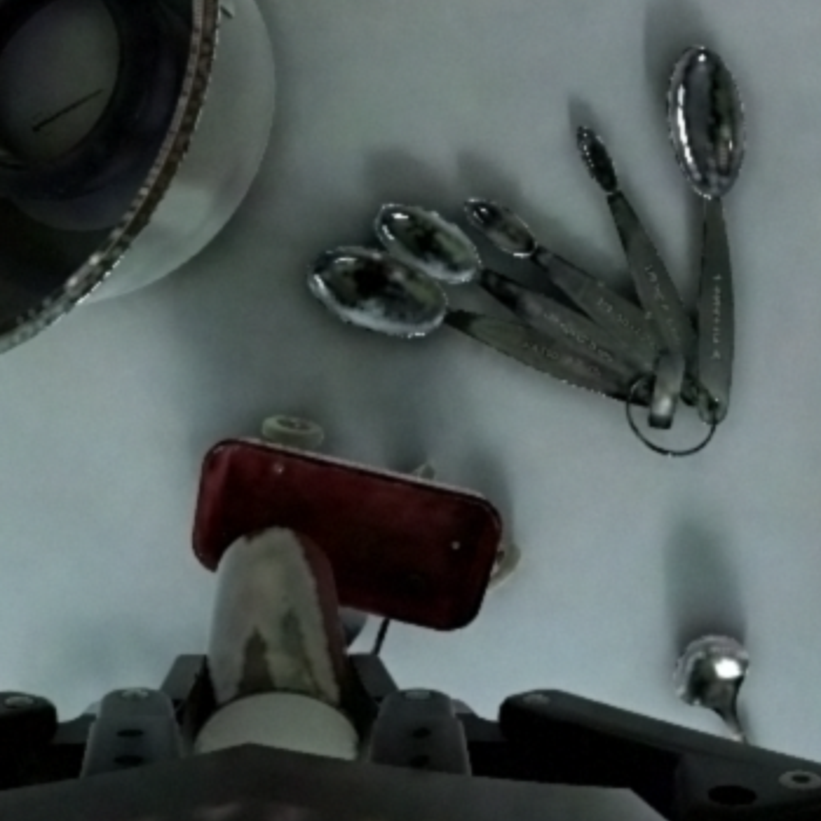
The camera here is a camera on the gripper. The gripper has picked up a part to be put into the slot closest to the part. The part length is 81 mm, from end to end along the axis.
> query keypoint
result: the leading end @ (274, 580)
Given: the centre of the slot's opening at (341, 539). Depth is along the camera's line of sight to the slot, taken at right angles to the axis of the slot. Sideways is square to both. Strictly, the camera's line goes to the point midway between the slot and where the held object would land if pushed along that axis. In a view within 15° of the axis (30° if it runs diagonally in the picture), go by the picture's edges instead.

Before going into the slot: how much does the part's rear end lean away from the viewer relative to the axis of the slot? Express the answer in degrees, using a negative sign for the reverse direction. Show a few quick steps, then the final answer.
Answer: Leading end at (274, 580)
50 mm back along its center line: (276, 675)
If it were straight, that would be at (222, 674)
The difference has a component of 19.1 px toward the viewer
At about 3.6 px/mm, that's 19.1 / 3.6 = 5.3 mm
Its rear end leans asin(5.3 / 50) = 6° that way, so its leading end points away from the viewer
Answer: -6
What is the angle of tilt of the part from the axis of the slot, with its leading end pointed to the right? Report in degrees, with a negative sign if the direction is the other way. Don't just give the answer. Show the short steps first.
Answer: Leading end at (274, 580)
50 mm back along its center line: (276, 675)
If it were straight, that would be at (222, 674)
The difference has a component of 49.1 px to the right
At about 4.51 px/mm, that's 49.1 / 4.51 = 10.9 mm
Its rear end leans asin(10.9 / 50) = 13° that way, so its leading end points to the left
Answer: -13
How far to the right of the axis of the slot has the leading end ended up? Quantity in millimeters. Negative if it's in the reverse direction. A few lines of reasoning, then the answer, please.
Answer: Leading end at (274, 580), slot at (341, 539)
Gap along the axis ≈ 34.2 mm
Pushed straight in, it lands at (299, 536)
Its miss has a component of 39.6 px to the left
Scale that way ≈ 3.12 px/mm
Offset = 39.6 / 3.12 = 12.7 mm
Answer: -12.7
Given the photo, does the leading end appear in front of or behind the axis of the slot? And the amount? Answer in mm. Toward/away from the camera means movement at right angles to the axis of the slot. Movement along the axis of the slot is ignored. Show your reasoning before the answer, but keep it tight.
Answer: Leading end at (274, 580), slot at (341, 539)
Gap along the axis ≈ 34.2 mm
Pushed straight in, it lands at (299, 536)
Its miss has a component of 15.1 px away from the viewer
Scale that way ≈ 2.84 px/mm
Offset = 15.1 / 2.84 = 5.3 mm
Answer: 5.3 mm behind
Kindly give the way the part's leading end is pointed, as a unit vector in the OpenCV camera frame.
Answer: [-0.02, -0.26, 0.97]
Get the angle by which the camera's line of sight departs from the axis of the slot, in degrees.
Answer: 24
